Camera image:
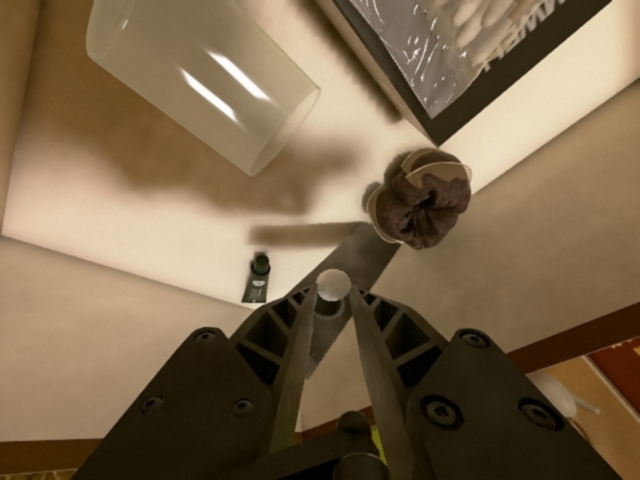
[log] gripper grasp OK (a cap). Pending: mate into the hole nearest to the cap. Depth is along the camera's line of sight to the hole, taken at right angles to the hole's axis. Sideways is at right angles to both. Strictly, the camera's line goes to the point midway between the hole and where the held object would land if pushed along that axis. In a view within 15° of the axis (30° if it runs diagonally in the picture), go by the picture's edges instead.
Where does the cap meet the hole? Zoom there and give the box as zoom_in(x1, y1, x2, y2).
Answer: zoom_in(270, 240, 370, 340)
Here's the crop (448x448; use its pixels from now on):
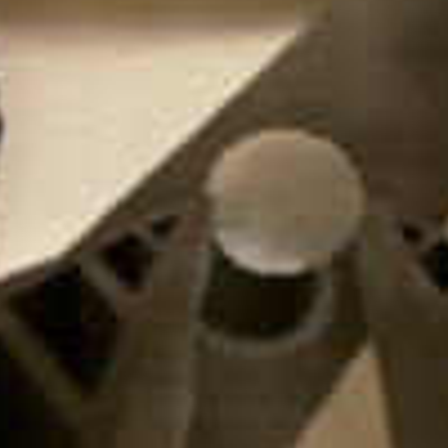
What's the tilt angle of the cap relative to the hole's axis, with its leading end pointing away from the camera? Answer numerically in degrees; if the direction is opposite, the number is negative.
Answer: +34
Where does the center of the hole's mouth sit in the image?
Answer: (243, 269)
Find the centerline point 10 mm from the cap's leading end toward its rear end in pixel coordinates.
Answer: (295, 199)
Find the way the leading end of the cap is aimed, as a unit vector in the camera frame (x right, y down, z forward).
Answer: [-0.18, 0.20, 0.96]
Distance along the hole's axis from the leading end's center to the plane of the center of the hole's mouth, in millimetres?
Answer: 12.6 mm
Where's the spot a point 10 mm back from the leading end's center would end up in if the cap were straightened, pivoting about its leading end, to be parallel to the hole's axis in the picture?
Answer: (301, 145)
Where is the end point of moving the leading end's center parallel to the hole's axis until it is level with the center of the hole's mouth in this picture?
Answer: (241, 265)
